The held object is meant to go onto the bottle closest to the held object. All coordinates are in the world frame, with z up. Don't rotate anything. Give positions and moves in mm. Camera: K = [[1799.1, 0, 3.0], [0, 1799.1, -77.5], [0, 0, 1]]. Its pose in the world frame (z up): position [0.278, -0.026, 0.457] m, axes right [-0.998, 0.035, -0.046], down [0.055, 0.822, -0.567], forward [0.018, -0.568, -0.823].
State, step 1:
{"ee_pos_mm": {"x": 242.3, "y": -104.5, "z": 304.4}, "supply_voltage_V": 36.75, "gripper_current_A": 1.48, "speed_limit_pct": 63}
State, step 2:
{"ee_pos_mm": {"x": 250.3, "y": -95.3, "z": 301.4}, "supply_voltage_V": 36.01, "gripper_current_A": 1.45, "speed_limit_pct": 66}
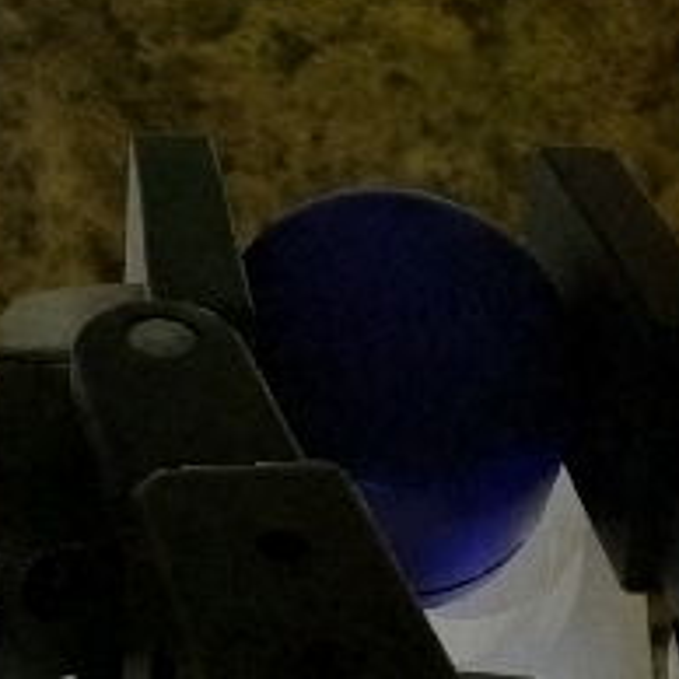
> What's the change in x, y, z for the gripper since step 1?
{"x": 8.0, "y": 9.2, "z": -3.0}

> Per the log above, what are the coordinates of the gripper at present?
{"x": 250.3, "y": -95.3, "z": 301.4}

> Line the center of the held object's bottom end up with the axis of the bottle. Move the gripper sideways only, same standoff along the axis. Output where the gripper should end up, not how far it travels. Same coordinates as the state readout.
{"x": 243.0, "y": -94.1, "z": 301.4}
